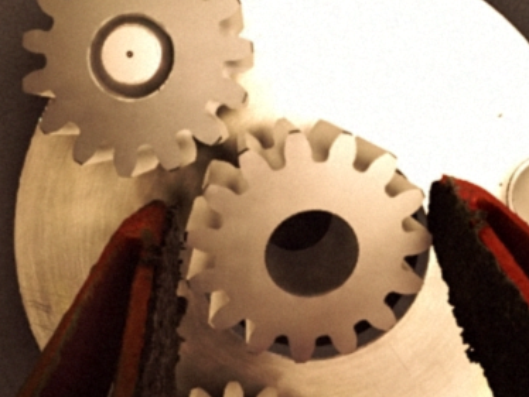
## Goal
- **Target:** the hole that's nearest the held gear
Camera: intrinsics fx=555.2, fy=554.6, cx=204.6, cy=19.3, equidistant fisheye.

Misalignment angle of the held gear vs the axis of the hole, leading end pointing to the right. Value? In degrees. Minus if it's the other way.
-2

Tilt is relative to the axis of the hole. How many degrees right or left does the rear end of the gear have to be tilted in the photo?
2° left.

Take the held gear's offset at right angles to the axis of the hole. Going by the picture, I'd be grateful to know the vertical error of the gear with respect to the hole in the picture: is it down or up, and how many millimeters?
Up, 9.3 mm

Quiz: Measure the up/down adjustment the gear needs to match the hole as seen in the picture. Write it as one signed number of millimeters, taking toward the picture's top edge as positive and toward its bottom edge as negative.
-9.3 mm

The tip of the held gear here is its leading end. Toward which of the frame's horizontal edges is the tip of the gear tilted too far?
Toward the top edge
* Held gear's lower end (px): (295, 216)
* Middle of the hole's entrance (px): (316, 254)
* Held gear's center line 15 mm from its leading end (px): (304, 237)
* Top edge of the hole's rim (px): (317, 139)
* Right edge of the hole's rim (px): (429, 247)
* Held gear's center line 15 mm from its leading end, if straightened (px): (301, 229)
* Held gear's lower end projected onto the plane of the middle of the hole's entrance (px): (294, 213)
